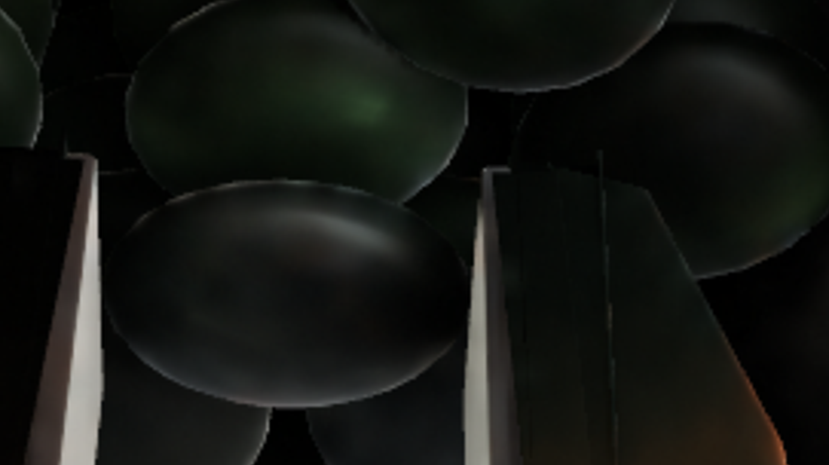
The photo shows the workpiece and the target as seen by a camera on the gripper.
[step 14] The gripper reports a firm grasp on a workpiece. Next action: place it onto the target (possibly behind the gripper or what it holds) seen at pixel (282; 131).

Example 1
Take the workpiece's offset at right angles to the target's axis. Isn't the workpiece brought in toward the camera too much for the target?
No

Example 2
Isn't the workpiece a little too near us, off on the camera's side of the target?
No

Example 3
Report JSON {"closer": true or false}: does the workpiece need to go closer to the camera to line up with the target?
{"closer": true}

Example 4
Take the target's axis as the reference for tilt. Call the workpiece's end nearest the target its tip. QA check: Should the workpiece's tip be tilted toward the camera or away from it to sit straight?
The tip should be tilted 17.2° away from the camera.
